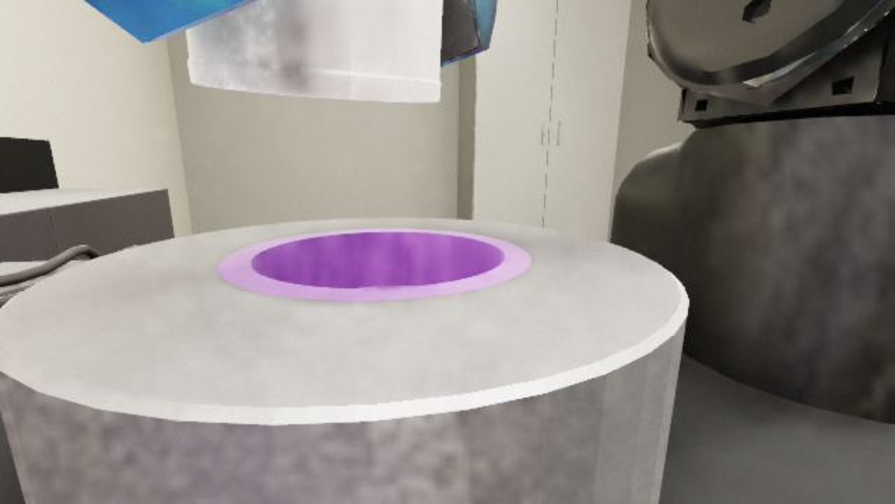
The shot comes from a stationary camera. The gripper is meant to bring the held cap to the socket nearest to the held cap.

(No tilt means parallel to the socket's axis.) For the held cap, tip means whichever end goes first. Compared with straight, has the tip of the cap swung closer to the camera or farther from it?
farther
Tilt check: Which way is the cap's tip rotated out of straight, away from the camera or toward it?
The tip is rotated 11° away from the camera.
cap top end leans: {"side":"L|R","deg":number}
{"side":"R","deg":2}
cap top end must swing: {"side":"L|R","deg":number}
{"side":"L","deg":2}
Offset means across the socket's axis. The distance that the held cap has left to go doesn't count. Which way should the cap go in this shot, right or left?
It should go right.
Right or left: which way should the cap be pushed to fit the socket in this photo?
It should be pushed to the right.
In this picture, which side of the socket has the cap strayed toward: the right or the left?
It has strayed toward the left.
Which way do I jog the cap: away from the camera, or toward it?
toward
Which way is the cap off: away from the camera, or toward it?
away
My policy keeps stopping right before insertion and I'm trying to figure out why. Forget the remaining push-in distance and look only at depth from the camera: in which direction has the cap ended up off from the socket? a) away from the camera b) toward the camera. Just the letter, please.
a
